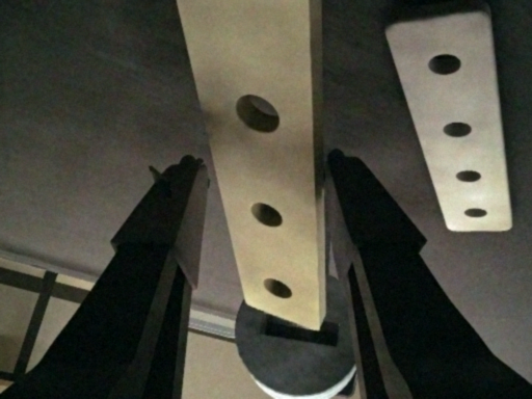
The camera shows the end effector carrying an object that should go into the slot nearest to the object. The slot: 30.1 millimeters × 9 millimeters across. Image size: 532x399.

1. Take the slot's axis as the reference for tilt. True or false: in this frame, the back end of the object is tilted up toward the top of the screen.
True

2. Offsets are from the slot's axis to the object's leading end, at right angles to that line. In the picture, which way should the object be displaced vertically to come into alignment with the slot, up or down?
Up

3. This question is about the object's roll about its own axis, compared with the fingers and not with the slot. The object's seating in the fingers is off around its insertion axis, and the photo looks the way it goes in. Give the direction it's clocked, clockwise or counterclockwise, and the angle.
clockwise, 25°

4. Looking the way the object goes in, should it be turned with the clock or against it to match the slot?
Against it

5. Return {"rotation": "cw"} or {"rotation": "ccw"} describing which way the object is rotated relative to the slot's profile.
{"rotation": "cw"}

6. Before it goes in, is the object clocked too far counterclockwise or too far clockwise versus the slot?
clockwise

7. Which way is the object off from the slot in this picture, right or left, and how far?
Left, 3.6 mm

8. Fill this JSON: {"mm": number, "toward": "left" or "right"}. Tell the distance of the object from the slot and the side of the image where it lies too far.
{"mm": 3.6, "toward": "left"}

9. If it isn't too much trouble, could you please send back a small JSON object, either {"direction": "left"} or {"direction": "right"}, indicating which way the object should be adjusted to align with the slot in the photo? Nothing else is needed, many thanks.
{"direction": "right"}
